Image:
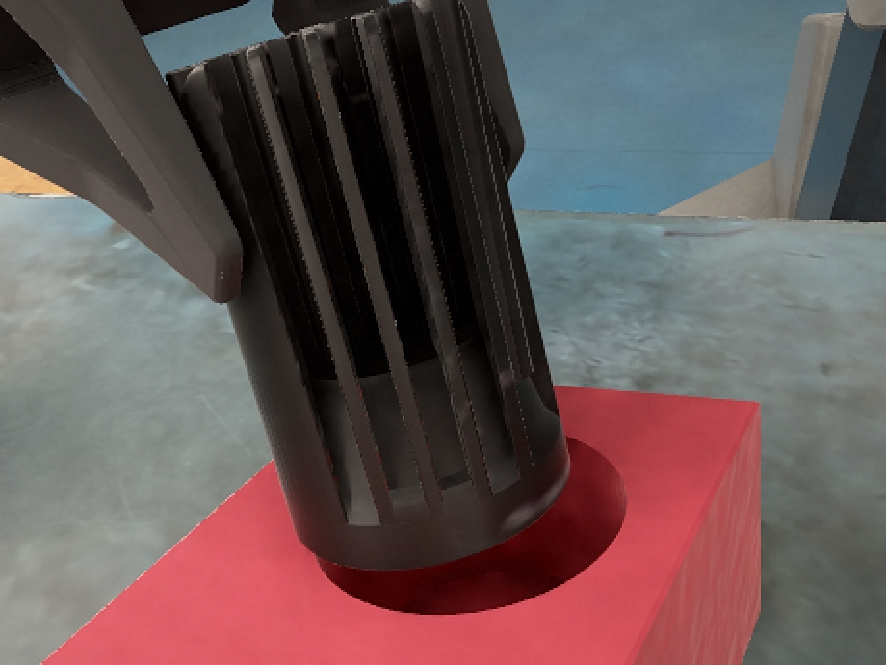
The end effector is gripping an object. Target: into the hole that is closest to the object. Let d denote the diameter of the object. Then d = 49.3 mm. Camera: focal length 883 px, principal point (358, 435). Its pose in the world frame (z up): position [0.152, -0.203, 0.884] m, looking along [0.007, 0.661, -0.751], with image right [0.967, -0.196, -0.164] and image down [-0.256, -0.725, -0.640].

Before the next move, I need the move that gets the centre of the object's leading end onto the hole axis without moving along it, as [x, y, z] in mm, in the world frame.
[4.6, -6.5, 2.4]
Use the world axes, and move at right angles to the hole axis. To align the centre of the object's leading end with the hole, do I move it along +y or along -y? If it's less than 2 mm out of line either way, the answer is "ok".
-y
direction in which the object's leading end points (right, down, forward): [0.26, 0.87, 0.43]
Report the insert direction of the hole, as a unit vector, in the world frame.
[0.00, -0.34, -0.94]
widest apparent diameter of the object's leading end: 284 px
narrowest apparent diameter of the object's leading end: 142 px
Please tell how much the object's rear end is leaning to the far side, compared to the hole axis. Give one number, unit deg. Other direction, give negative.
3
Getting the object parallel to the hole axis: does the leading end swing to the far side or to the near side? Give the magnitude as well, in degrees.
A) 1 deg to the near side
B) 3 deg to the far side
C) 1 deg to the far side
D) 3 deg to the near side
B
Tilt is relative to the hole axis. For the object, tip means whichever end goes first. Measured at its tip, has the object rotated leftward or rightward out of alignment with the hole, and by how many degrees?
Rightward, 2°
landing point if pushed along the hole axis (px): (430, 493)
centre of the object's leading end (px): (428, 485)
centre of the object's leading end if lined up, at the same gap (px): (462, 499)
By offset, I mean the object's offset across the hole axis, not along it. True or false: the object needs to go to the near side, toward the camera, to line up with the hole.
True
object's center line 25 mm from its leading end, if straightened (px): (399, 358)
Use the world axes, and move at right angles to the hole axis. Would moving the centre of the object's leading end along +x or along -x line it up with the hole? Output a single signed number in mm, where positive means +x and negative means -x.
4.6
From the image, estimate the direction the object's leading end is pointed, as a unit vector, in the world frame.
[0.03, -0.39, -0.92]
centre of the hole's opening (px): (464, 507)
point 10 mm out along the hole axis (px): (454, 458)
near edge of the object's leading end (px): (442, 565)
